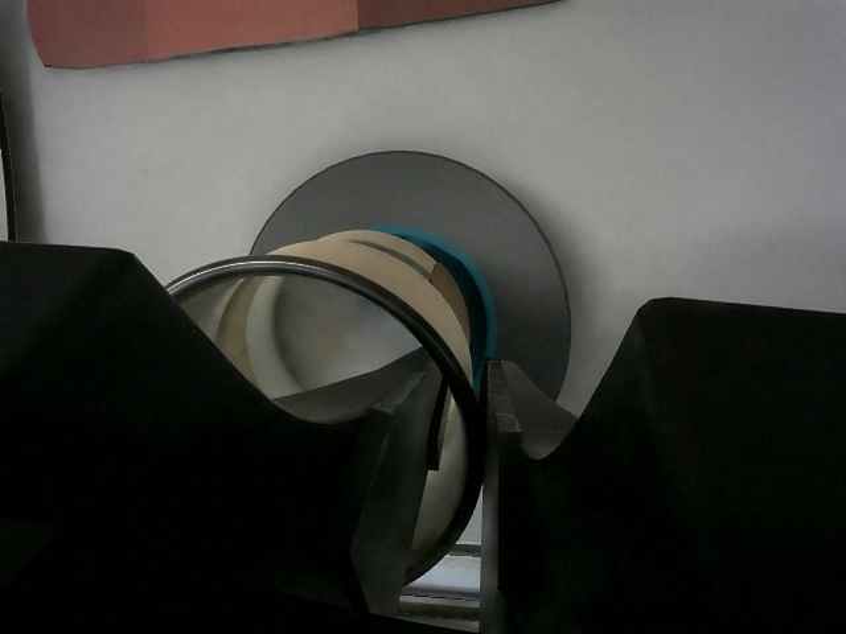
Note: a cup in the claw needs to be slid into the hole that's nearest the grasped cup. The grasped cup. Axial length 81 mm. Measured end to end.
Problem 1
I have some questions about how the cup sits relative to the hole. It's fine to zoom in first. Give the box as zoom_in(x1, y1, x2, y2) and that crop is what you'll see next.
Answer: zoom_in(240, 130, 580, 470)
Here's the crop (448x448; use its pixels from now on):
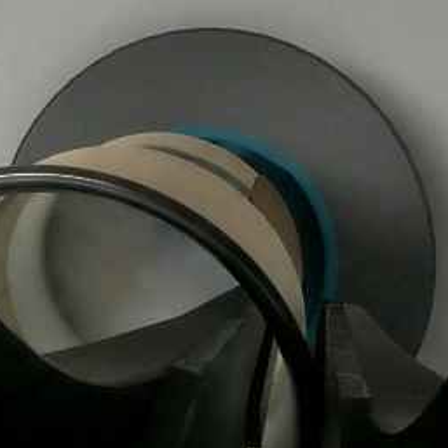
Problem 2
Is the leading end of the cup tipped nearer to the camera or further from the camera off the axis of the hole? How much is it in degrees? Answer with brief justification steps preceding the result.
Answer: Leading end at (167, 259)
30 mm back along its center line: (139, 302)
If it were straight, that would be at (119, 270)
The difference has a component of 10.3 px nearer to the camera
At about 4.22 px/mm, that's 10.3 / 4.22 = 2.4 mm
Its back end leans asin(2.4 / 30) = 5° that way, so its leading end points further from the camera
So: further, 5°
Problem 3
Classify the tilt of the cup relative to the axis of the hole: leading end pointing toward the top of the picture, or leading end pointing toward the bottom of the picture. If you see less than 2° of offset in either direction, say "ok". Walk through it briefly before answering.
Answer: Leading end at (167, 259)
30 mm back along its center line: (139, 302)
If it were straight, that would be at (119, 270)
The difference has a component of 35.8 px toward the bottom of the picture
At about 4.55 px/mm, that's 35.8 / 4.55 = 7.9 mm
Its back end leans asin(7.9 / 30) = 15° that way, so its leading end points toward the top of the picture
So: up
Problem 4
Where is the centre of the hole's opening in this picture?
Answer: (196, 261)
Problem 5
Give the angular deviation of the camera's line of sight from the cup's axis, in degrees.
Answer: 22°
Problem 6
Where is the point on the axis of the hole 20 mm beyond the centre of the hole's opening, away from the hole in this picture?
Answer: (171, 267)
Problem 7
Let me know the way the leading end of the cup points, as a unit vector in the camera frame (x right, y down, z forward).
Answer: [0.11, -0.29, 0.95]
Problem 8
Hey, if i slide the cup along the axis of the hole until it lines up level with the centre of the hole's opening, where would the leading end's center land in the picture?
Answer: (184, 256)
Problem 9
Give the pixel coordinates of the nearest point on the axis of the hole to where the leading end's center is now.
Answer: (180, 265)
